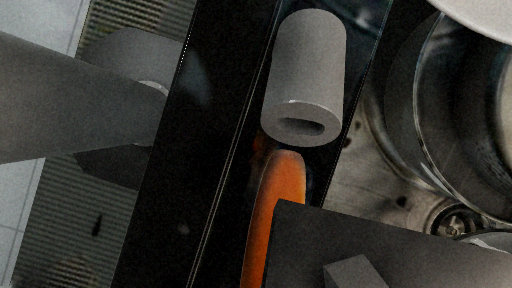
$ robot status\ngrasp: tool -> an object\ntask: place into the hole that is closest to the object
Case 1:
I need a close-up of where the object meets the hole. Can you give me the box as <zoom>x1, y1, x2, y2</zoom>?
<zoom>230, 70, 350, 190</zoom>
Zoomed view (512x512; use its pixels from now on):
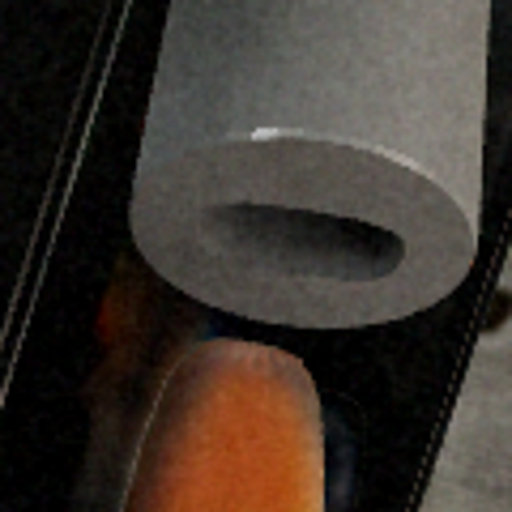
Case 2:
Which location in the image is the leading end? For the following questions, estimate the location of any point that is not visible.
(248,349)
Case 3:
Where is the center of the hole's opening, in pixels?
(298,243)
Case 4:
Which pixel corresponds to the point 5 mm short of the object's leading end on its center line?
(239,407)
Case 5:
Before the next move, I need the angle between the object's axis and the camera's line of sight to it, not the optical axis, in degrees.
75°
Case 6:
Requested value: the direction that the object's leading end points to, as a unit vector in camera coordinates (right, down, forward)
[0.17, -0.95, 0.26]
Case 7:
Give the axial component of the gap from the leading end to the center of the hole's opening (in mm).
10.9 mm
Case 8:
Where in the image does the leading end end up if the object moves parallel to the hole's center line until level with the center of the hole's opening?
(264,238)
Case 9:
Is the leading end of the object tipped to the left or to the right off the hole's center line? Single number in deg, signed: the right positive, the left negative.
1
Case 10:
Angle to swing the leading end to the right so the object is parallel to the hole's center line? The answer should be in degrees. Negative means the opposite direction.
-1
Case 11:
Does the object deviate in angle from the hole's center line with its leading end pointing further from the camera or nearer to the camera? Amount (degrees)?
nearer, 14°
